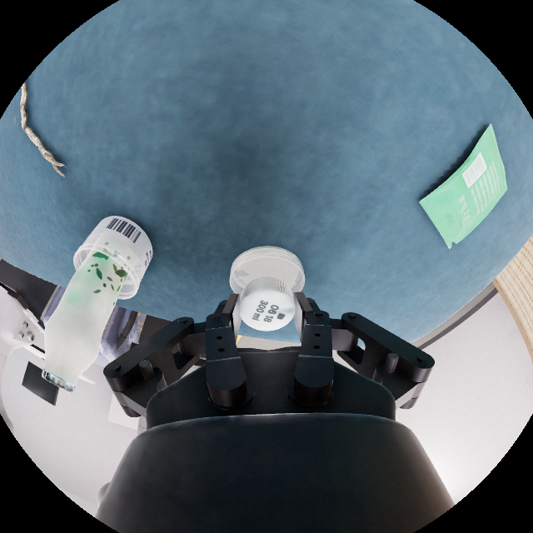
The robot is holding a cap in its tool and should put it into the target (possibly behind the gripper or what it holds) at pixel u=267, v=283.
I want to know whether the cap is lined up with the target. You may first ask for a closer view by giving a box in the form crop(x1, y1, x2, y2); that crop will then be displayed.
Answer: crop(200, 230, 330, 360)
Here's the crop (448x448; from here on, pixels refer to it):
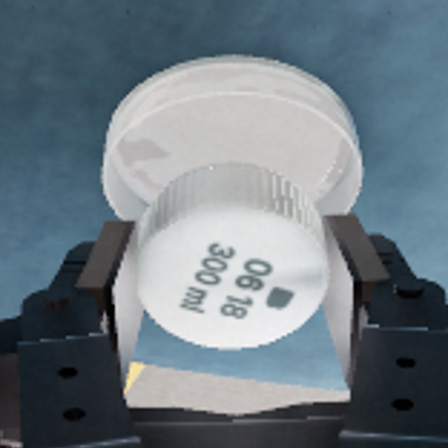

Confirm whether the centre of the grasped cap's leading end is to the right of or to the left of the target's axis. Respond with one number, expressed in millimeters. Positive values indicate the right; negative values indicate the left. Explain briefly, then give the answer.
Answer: Leading end at (230, 234), target at (232, 186)
Gap along the axis ≈ 11.0 mm
Pushed straight in, it lands at (230, 195)
Its miss has a component of 2.6 px to the left
Scale that way ≈ 4.32 px/mm
Offset = 2.6 / 4.32 = 0.6 mm
=> -0.6

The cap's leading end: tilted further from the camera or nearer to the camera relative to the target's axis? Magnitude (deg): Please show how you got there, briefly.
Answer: If it were straight, the cap would be seen about 55° from end-on
It's seen about 38° from end-on
Its rear end leans 55 - 38 = 17° nearer to the camera, so its leading end points further from the camera
=> Further, 17°

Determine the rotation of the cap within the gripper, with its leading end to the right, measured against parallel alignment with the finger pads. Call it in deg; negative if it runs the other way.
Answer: 0

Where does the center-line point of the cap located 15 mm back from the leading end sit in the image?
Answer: (232, 278)

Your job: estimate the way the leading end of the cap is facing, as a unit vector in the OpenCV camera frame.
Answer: [-0.02, -0.49, 0.87]

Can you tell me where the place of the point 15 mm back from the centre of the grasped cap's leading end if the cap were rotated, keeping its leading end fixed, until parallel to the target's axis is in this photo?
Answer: (231, 291)
